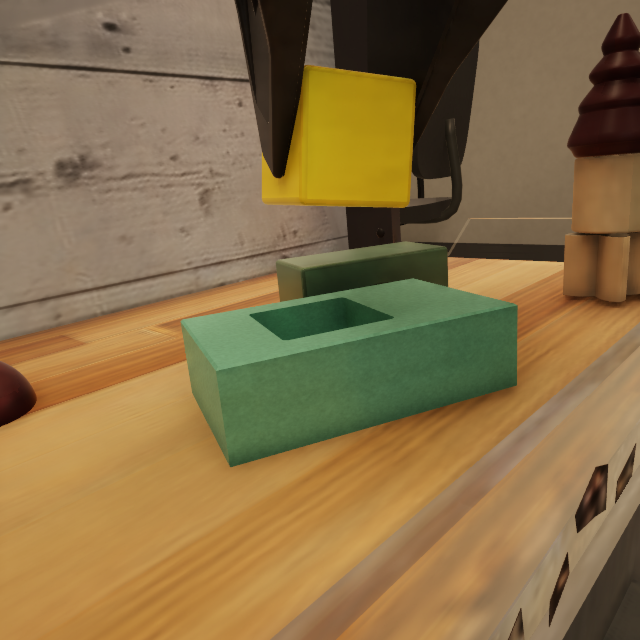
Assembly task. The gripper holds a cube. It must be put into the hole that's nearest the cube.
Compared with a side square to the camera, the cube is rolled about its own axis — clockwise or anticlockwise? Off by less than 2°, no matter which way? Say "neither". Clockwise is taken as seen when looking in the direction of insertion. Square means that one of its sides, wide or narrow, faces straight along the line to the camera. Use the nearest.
anticlockwise
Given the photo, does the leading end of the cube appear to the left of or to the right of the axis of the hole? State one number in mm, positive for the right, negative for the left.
6.3
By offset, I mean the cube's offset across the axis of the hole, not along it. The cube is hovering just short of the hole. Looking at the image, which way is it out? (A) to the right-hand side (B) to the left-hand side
A
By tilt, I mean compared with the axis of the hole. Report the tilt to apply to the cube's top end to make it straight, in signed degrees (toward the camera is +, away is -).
+3°
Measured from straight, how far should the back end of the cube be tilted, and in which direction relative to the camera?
3°, toward the camera
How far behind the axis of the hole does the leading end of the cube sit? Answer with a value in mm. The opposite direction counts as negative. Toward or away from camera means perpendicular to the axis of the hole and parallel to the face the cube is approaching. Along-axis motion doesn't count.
-2.7
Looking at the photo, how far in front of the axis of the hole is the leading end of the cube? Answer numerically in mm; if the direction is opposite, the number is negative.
2.7
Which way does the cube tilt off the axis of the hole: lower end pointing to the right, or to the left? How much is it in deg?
left, 6°
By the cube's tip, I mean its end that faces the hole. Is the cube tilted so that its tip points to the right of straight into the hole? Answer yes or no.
no
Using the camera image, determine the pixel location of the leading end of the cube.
(331, 206)
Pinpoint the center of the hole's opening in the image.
(317, 316)
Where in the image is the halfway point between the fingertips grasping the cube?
(327, 169)
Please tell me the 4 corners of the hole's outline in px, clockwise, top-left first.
(247, 314), (343, 296), (396, 317), (283, 341)
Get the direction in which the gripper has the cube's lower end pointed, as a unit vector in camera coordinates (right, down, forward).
[-0.02, 0.98, 0.21]
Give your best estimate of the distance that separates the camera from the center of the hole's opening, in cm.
14.5 cm
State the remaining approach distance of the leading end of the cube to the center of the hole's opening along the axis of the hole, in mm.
29.3 mm
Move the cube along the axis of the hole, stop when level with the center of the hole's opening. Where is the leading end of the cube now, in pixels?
(340, 316)
